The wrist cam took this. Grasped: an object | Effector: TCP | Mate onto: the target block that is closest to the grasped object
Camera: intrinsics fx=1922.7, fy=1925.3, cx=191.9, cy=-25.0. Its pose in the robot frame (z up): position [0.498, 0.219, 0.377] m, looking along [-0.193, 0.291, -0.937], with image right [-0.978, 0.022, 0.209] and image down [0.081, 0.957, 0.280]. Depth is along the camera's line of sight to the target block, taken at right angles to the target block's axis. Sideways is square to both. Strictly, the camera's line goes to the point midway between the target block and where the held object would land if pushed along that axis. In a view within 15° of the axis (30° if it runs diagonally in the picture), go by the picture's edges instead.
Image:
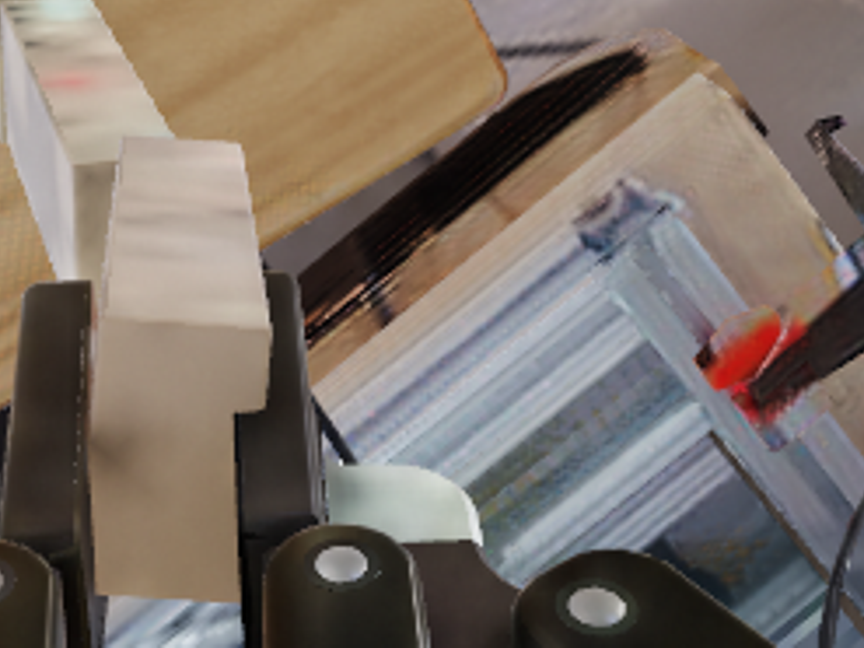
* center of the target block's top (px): (131, 248)
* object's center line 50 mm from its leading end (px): (178, 363)
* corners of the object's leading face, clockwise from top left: (120, 133), (241, 142), (225, 337), (106, 329)
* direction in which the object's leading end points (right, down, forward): [-0.02, -0.12, 0.99]
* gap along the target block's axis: 0.010 m
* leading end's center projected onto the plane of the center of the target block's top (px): (157, 203)
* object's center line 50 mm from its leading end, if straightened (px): (273, 439)
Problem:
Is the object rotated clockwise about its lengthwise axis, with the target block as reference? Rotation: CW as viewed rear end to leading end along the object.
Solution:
yes
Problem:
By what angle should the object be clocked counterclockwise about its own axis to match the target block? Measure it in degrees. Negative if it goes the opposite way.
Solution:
7
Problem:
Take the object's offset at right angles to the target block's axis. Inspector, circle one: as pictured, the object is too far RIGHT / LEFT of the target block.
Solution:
Right
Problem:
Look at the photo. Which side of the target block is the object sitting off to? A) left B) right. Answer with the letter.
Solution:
B
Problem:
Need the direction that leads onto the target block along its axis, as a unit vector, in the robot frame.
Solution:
[0.00, 0.00, -1.00]
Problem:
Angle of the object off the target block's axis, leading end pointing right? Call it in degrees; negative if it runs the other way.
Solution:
6
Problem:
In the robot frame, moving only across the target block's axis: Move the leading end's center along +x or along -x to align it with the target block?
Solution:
+x
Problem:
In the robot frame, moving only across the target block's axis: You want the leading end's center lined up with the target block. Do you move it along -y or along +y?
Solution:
+y
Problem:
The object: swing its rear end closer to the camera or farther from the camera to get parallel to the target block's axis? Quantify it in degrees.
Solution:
farther, 13°
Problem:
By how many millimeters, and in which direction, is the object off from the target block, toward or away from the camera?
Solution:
4 mm toward the camera
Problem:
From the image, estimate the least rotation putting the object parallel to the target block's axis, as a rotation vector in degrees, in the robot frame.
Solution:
[-10, -11, 0]
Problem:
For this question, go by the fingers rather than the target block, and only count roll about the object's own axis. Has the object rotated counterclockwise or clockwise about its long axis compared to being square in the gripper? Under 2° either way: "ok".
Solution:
clockwise
